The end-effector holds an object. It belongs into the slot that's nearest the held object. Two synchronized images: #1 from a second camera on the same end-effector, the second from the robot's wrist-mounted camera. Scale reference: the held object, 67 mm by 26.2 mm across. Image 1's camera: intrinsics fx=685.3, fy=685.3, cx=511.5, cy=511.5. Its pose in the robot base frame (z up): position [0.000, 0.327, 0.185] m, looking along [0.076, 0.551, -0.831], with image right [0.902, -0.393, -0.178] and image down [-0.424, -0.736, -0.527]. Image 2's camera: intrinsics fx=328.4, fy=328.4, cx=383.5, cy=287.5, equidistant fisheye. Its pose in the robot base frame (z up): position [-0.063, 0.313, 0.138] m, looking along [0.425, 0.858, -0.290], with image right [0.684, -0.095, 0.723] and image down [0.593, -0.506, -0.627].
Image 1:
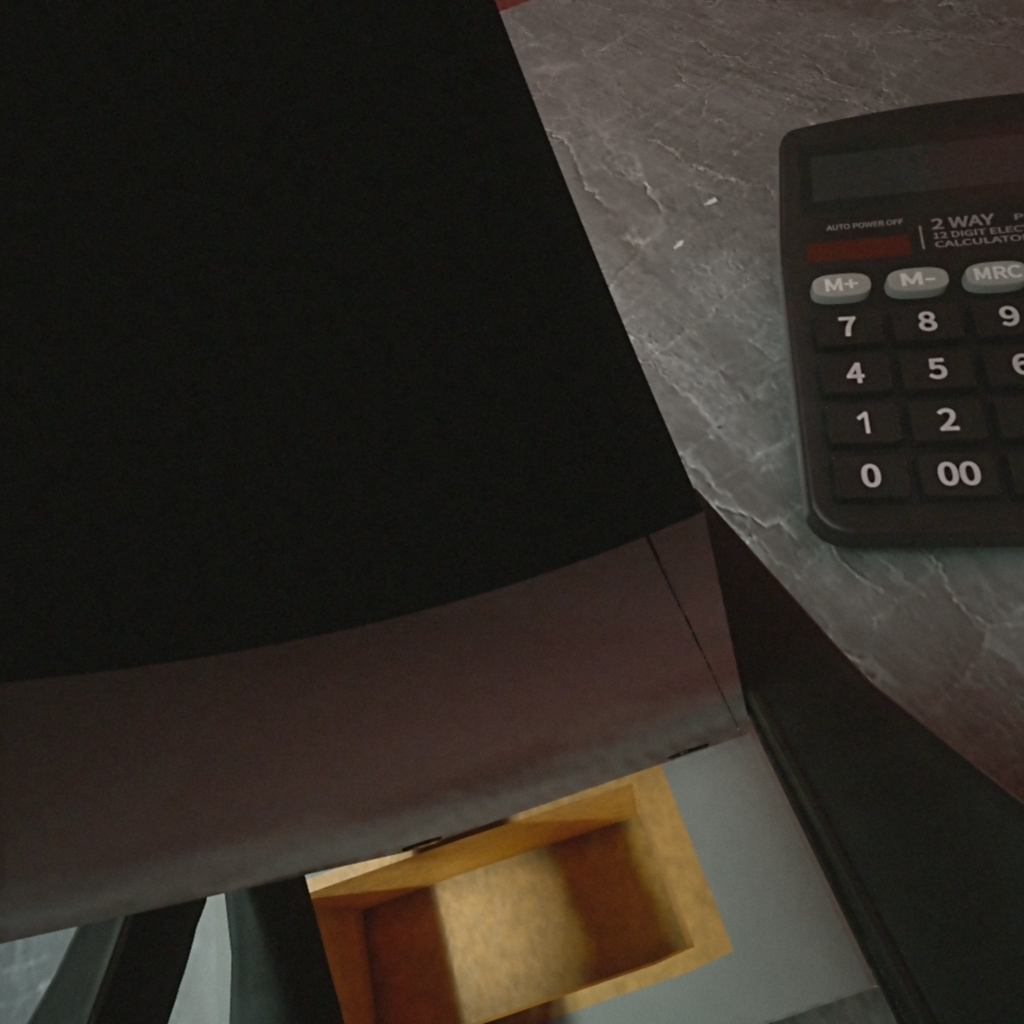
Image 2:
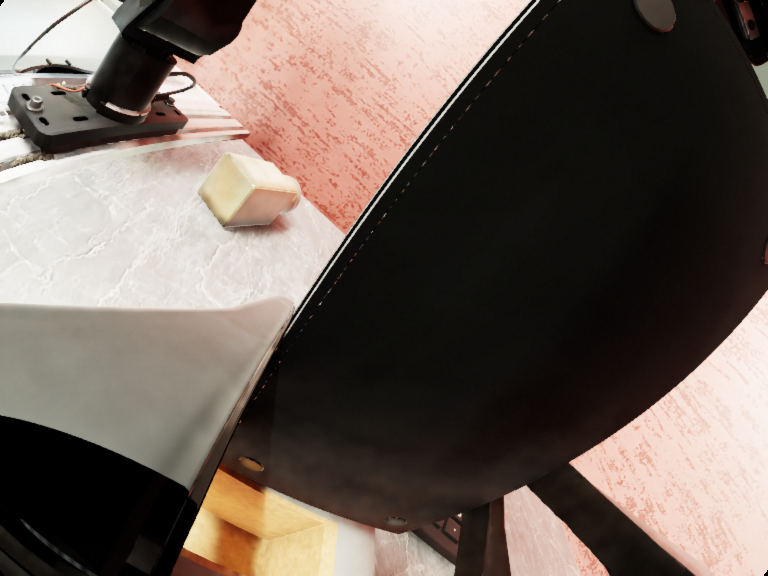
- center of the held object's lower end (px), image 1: (546, 724)
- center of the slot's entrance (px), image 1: (478, 923)
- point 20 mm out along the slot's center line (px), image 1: (449, 919)
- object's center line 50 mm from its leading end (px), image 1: (431, 698)
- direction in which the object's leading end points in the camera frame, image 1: [0.32, 0.34, 0.89]
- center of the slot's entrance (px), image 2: (224, 518)
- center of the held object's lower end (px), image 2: (319, 472)
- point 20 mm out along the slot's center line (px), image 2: (258, 504)
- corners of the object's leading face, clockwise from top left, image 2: (242, 395), (404, 474), (398, 534), (210, 457)
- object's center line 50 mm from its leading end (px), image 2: (416, 404)
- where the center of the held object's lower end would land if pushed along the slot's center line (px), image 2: (301, 481)
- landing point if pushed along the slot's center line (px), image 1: (553, 738)

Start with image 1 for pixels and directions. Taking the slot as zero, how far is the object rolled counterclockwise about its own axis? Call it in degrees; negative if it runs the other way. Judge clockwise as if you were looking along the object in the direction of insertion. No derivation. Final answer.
-1

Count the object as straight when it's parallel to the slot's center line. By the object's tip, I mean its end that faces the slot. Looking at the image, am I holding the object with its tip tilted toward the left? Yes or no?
No

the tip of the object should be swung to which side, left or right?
left

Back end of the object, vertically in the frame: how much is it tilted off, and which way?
11°, down

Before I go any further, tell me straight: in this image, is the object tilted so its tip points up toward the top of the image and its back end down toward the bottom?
Yes

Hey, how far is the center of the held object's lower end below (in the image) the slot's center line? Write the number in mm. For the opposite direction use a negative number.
-31

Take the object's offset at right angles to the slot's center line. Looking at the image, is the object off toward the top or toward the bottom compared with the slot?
It's off toward the top of the image.
